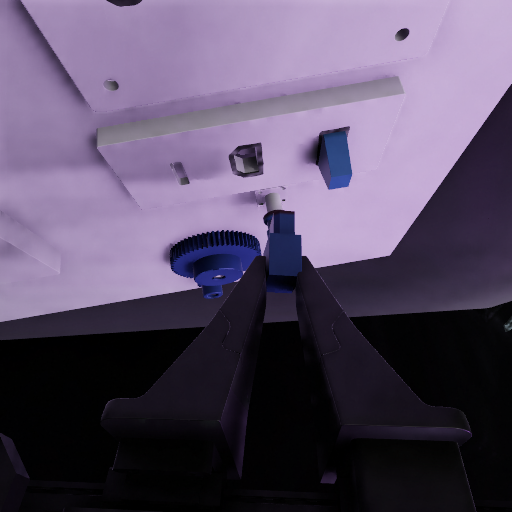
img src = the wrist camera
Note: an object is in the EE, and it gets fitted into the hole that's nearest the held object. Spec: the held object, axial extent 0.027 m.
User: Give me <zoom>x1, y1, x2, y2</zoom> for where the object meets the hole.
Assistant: <zoom>170, 110, 370, 310</zoom>
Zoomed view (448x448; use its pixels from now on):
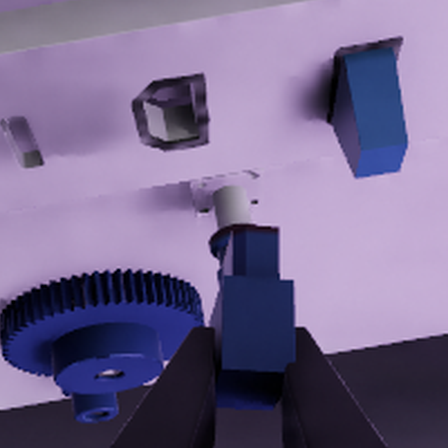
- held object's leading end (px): (249, 247)
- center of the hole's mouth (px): (171, 116)
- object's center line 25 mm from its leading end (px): (248, 381)
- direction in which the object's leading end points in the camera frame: [0.03, -0.93, 0.37]
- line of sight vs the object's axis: 63°
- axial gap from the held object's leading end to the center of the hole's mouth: 30 mm
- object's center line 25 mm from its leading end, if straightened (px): (275, 380)
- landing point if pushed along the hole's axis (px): (220, 107)
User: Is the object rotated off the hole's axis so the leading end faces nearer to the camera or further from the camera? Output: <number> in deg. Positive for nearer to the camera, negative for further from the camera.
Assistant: -1
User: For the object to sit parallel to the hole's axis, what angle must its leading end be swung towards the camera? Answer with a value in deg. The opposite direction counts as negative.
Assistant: 1
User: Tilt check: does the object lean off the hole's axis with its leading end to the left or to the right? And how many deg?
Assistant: right, 10°
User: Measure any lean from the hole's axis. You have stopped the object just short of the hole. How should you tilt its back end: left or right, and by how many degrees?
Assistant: Right, 10°
